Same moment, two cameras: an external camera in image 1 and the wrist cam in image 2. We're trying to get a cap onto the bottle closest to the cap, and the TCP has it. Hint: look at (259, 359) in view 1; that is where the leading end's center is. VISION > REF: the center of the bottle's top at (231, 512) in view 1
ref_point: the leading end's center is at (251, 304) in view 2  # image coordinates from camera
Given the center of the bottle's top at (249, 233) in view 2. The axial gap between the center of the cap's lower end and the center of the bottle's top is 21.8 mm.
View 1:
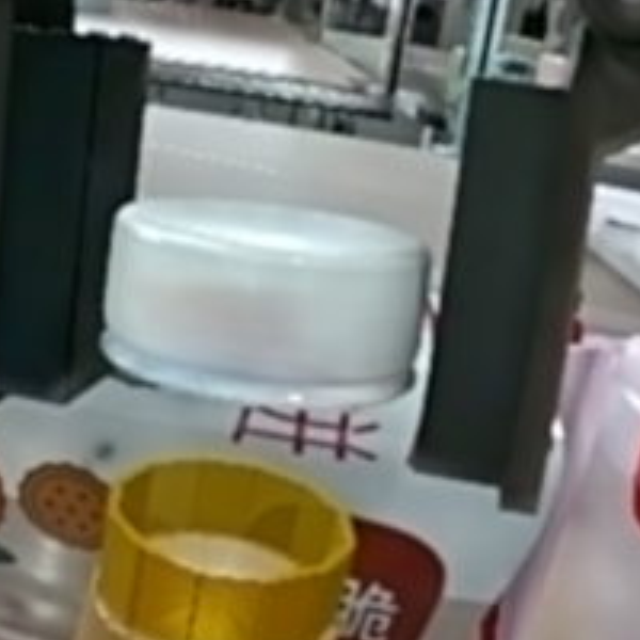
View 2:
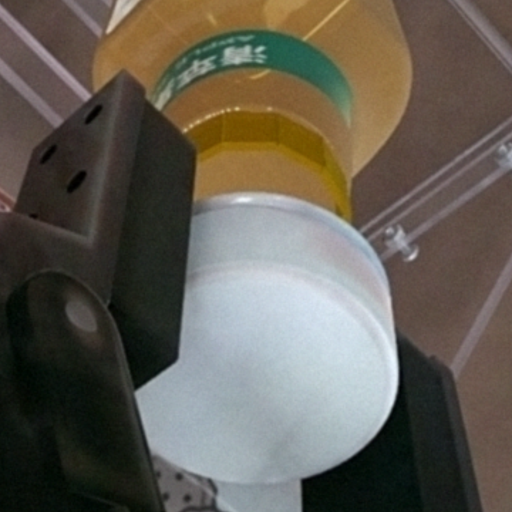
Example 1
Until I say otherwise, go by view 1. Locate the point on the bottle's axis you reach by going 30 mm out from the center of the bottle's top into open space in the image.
(273, 295)

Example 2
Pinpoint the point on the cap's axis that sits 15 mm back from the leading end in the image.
(274, 239)

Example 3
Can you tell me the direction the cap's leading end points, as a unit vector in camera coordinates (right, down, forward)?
[-0.11, 0.97, 0.23]

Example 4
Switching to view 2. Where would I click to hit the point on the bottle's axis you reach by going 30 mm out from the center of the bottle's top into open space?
(248, 338)

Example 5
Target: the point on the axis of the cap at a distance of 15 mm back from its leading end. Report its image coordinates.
(250, 375)

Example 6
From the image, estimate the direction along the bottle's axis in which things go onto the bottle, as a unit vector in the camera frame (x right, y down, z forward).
[0.09, -0.42, 0.90]

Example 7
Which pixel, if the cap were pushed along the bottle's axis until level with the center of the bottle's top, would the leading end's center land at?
(252, 232)

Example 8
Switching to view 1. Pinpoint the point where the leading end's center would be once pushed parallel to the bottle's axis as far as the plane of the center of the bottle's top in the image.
(229, 513)

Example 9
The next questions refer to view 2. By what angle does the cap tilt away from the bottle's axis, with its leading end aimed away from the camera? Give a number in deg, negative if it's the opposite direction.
-6

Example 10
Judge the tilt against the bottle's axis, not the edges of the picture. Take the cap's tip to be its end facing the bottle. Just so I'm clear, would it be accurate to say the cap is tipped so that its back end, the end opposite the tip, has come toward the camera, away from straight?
No

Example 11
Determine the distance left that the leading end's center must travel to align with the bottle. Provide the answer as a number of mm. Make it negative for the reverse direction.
0

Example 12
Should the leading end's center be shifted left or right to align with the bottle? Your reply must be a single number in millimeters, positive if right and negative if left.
0

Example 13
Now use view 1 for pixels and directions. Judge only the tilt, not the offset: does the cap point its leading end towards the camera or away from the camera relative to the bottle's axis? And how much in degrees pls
Towards, 5°
